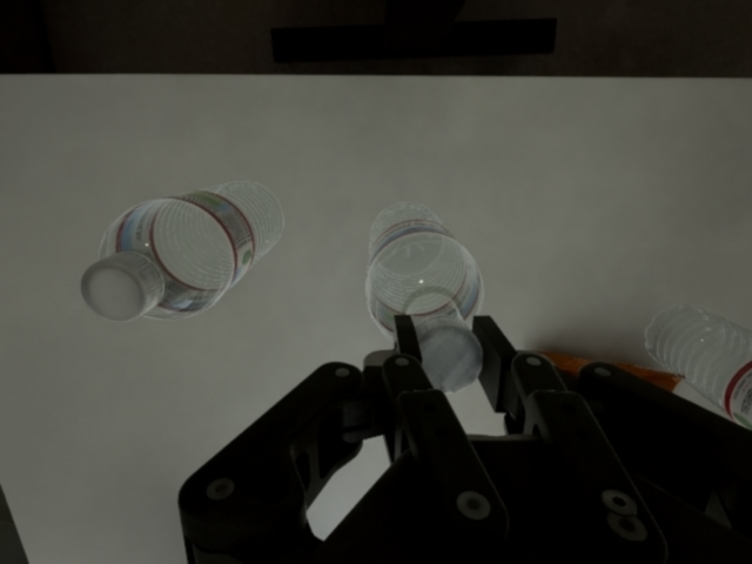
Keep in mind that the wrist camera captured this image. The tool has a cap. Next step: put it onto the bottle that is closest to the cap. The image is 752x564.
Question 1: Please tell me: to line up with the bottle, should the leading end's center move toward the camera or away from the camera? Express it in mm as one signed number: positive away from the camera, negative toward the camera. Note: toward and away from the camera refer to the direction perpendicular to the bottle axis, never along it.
-3

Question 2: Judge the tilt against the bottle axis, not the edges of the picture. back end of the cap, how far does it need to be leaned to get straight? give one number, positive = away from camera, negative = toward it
+7.7°

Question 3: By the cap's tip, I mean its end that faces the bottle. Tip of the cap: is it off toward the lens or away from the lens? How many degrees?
Away from the lens, 7.7°

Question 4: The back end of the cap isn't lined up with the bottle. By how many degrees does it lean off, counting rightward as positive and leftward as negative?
+3.9°

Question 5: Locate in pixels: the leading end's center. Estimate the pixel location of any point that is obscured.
[441, 347]

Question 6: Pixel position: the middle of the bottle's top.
[432, 317]

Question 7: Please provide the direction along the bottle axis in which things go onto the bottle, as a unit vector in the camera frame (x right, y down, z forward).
[0.00, -0.31, 0.95]

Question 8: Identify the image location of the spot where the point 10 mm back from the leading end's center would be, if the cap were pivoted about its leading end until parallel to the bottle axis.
[444, 359]

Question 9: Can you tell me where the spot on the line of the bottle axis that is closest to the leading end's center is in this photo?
[440, 340]

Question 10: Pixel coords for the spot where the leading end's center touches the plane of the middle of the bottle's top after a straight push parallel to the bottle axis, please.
[433, 323]
